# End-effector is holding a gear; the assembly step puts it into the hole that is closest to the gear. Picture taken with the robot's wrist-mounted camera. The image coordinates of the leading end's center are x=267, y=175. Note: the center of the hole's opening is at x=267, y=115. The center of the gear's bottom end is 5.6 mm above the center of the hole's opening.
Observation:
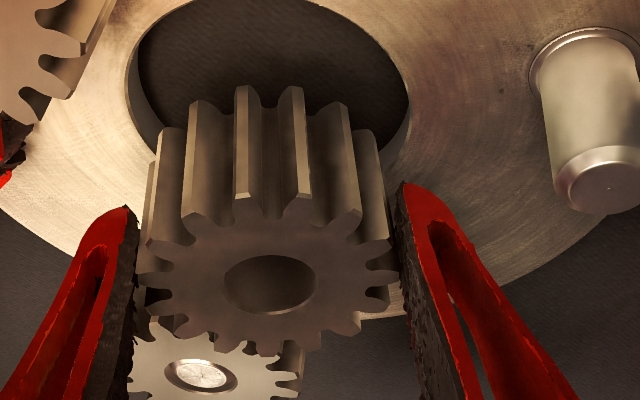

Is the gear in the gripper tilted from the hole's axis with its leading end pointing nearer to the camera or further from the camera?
Further
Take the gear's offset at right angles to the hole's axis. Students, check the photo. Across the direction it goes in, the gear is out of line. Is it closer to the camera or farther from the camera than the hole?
Farther
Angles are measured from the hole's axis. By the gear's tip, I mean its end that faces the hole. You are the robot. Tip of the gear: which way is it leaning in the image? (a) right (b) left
b
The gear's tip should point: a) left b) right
b
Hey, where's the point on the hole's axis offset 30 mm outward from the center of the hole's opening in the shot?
x=240, y=248
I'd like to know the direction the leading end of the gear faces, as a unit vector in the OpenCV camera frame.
[-0.07, -0.72, 0.69]
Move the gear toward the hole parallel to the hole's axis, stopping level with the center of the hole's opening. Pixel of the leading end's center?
x=271, y=153
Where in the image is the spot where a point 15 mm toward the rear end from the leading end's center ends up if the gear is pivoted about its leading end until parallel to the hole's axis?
x=254, y=239
